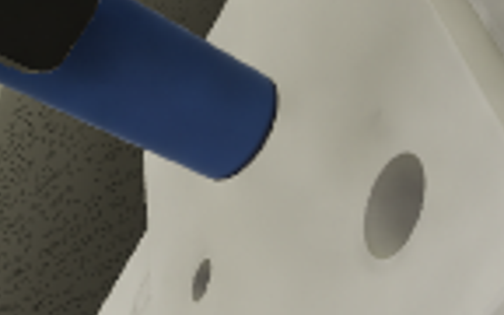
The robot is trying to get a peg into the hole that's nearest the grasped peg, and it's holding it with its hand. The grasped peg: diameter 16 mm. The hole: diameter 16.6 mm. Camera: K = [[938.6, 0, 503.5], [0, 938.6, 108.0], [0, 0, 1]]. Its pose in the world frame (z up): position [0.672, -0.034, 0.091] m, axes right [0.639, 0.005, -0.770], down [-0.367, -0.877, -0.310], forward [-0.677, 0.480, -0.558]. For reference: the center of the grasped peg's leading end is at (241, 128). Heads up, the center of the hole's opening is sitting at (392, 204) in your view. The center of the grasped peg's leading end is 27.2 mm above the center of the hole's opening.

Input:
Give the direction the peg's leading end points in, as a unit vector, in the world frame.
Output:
[-0.22, -0.04, -0.97]

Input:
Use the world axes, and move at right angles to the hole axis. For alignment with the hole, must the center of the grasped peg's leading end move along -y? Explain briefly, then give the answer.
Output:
Move down in the image ≈ 4.1 mm, along [-0.46, -0.89, 0.00]
Move farther from the camera ≈ 1.5 mm, along [-0.89, 0.46, 0.00]
y: 4.1 × -0.89 + 1.5 × 0.46 = -3.0 mm
So: Yes

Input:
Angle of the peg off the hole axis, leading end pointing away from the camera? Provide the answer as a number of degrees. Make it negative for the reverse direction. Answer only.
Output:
10

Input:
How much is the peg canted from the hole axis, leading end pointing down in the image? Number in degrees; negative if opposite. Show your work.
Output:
Leading end at (241, 128)
20 mm back along its center line: (111, 61)
If it were straight, that would be at (93, 80)
The difference has a component of 22.7 px up in the image
At about 8.1 px/mm, that's 22.7 / 8.1 = 2.8 mm
Its tail end leans asin(2.8 / 20) = 8° that way, so its leading end points down in the image
So: 8

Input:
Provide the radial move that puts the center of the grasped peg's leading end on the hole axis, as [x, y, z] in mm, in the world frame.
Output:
[-3.2, -2.9, 0.0]

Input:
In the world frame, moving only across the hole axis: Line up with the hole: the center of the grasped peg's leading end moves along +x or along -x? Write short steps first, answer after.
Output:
Move down in the image ≈ 4.1 mm, along [-0.46, -0.89, 0.00]
Move farther from the camera ≈ 1.5 mm, along [-0.89, 0.46, 0.00]
x: 4.1 × -0.46 + 1.5 × -0.89 = -3.2 mm
So: -x
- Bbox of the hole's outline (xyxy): [363, 152, 424, 258]
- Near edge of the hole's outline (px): (419, 214)
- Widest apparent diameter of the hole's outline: 111 px
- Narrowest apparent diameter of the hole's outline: 54 px
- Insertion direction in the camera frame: [0.77, 0.31, 0.56]
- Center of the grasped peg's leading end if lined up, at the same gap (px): (228, 155)
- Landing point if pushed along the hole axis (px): (405, 181)
